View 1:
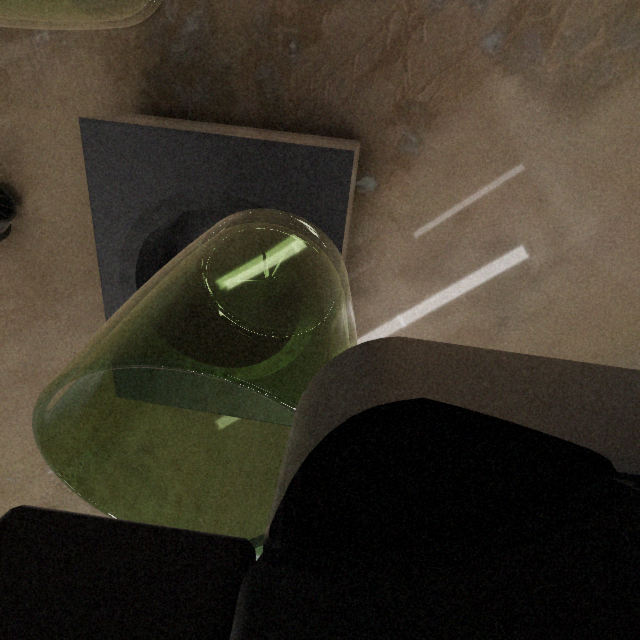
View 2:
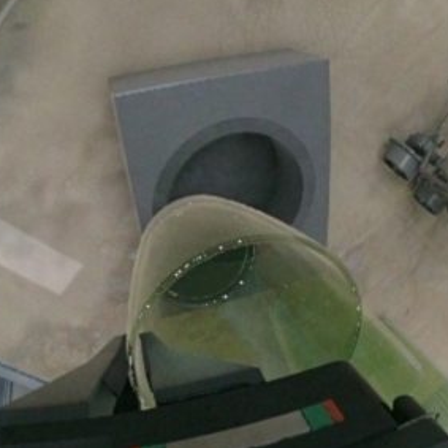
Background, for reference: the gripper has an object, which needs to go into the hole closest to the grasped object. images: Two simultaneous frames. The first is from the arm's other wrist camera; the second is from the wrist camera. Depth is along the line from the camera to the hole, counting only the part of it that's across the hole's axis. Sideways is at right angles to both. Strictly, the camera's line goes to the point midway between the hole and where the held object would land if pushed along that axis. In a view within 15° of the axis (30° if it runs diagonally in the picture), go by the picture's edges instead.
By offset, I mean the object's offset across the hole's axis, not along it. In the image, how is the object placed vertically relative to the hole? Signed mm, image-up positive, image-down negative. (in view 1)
+14.2 mm

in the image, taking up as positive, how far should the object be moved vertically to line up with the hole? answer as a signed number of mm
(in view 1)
-14.2 mm

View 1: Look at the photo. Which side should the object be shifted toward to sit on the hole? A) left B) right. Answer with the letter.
A

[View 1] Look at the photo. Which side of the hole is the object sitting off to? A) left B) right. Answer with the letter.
B

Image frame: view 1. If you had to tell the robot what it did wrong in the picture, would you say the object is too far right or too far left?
I'd say it's too far right.

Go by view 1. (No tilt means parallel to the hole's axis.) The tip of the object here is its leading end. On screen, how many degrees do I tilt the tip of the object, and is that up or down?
12°, down

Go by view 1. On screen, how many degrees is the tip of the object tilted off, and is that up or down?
12°, up
